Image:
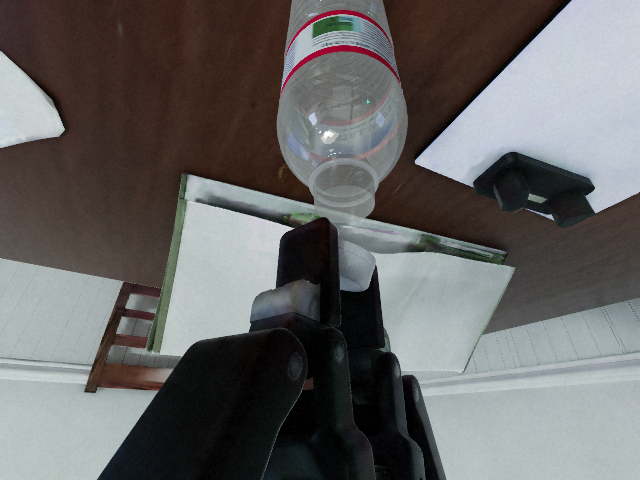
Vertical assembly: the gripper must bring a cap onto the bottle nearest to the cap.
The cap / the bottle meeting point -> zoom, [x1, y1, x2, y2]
[270, 160, 430, 320]
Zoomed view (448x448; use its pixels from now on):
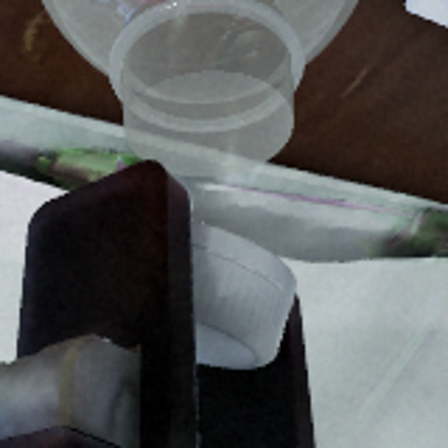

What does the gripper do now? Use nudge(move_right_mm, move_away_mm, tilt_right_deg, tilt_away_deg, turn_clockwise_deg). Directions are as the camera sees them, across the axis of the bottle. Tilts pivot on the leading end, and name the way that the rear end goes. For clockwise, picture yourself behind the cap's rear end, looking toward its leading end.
nudge(2.3, -7.3, 18, -9, 0)

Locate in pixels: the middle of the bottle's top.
[208, 128]

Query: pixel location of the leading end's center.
[197, 258]

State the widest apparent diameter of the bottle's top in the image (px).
172

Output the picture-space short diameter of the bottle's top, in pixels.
107

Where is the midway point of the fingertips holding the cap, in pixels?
[174, 246]

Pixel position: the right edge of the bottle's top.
[294, 124]

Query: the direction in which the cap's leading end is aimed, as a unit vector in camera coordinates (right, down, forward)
[0.30, -0.89, 0.34]

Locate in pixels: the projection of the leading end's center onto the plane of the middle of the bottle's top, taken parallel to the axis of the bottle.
[194, 159]
